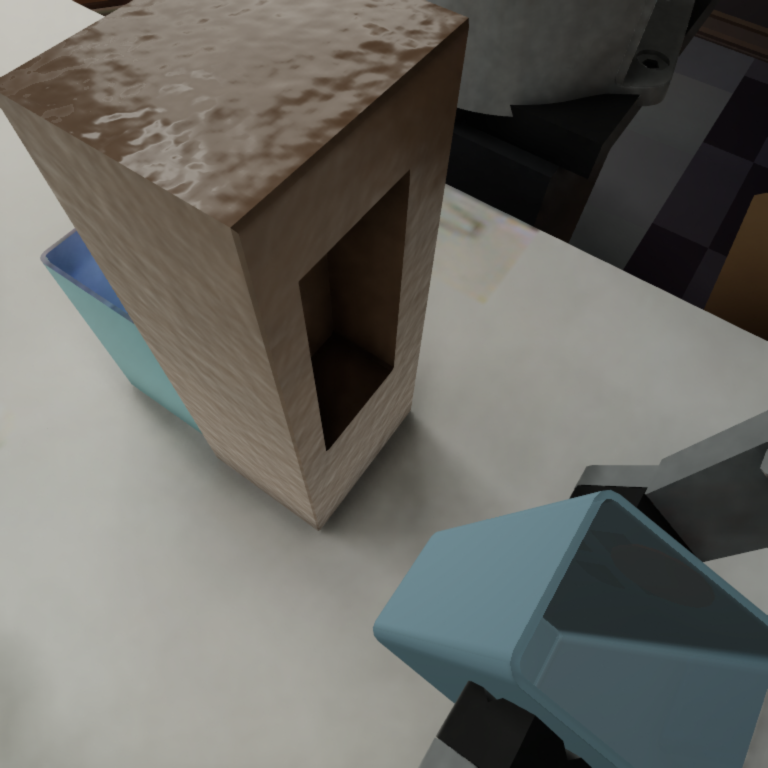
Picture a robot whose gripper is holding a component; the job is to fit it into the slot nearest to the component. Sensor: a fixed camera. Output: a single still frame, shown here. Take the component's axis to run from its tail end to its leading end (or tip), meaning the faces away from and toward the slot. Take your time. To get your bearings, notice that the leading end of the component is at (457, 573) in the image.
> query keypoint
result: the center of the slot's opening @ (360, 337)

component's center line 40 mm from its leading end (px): (623, 709)
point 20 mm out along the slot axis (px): (438, 384)
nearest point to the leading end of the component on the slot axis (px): (537, 444)
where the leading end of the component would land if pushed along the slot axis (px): (279, 449)

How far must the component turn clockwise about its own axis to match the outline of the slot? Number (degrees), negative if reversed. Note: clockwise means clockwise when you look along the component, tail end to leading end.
-1

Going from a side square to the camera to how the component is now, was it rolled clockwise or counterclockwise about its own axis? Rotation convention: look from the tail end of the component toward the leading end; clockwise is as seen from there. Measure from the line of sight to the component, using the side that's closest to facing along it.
clockwise

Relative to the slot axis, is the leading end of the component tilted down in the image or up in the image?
up

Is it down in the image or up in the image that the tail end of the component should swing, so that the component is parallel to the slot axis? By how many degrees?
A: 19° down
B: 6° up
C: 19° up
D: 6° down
B

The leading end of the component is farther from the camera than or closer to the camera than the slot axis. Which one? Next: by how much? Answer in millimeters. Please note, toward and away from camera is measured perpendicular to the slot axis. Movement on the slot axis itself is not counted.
closer, 3.9 mm

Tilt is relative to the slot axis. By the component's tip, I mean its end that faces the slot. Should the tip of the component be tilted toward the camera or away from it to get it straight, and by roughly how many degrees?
Away from the camera, 16°

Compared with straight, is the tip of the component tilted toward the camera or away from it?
The tip is tilted 16° toward the camera.
